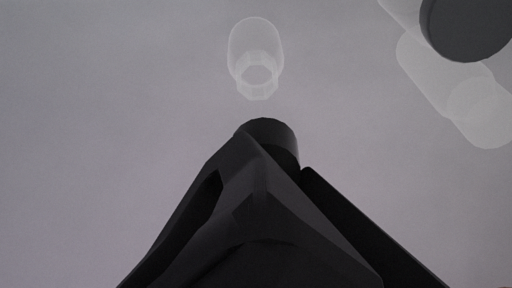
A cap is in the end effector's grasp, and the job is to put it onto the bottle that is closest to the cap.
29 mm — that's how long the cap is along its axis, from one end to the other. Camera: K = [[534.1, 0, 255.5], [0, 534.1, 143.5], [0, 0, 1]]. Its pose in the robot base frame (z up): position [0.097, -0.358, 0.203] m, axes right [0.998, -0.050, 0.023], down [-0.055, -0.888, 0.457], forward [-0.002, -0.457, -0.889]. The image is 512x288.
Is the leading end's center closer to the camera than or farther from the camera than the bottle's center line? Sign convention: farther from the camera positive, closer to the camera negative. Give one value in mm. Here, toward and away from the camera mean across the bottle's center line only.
+8
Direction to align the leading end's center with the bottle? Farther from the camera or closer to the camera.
closer
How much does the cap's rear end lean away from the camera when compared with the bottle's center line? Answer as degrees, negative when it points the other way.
+6
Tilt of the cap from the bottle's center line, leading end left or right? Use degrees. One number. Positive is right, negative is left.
+1
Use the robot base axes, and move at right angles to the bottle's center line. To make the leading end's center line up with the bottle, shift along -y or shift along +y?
+y
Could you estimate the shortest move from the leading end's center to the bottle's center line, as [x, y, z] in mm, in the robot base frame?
[-0.7, 8.1, 0.0]
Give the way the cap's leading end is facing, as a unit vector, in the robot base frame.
[0.02, 0.10, -1.00]
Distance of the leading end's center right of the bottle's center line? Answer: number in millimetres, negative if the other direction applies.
0
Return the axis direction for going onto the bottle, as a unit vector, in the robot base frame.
[0.00, 0.00, -1.00]
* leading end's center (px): (263,146)
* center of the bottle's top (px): (257,81)
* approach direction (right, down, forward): [-0.02, -0.46, 0.89]
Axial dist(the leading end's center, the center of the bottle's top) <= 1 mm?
no
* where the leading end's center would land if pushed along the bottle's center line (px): (260,104)
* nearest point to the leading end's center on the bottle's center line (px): (260,119)
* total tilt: 6°
